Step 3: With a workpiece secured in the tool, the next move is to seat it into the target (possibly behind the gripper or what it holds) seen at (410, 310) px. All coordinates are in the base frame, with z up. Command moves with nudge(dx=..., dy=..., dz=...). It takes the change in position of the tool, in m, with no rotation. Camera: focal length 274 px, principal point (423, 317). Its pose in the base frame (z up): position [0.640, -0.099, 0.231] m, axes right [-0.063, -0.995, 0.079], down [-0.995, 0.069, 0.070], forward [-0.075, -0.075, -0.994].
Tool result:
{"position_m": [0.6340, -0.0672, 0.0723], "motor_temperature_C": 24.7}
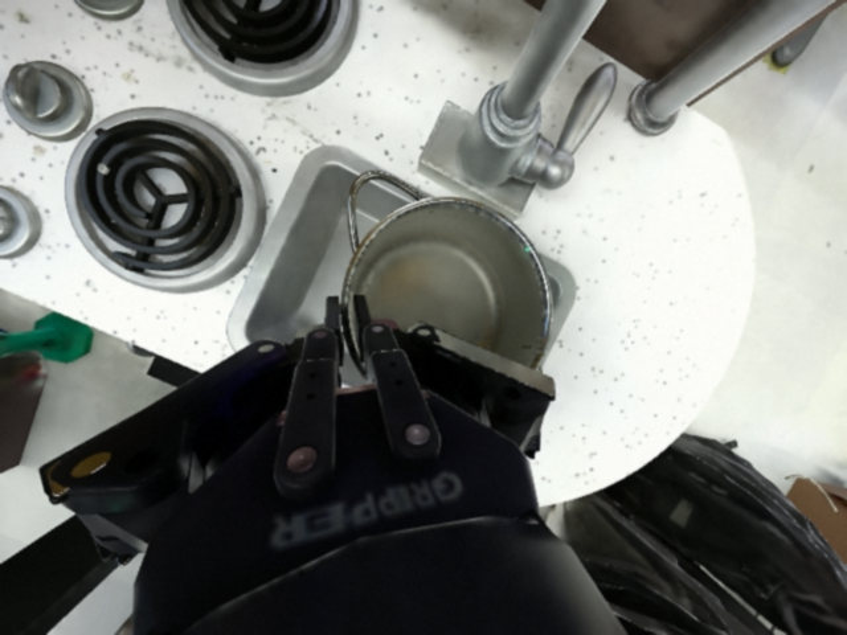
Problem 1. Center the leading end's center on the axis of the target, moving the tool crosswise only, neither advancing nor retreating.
nudge(dx=0.0014, dy=0.0141, dz=0.0000)
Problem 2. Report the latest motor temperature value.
24.7 C
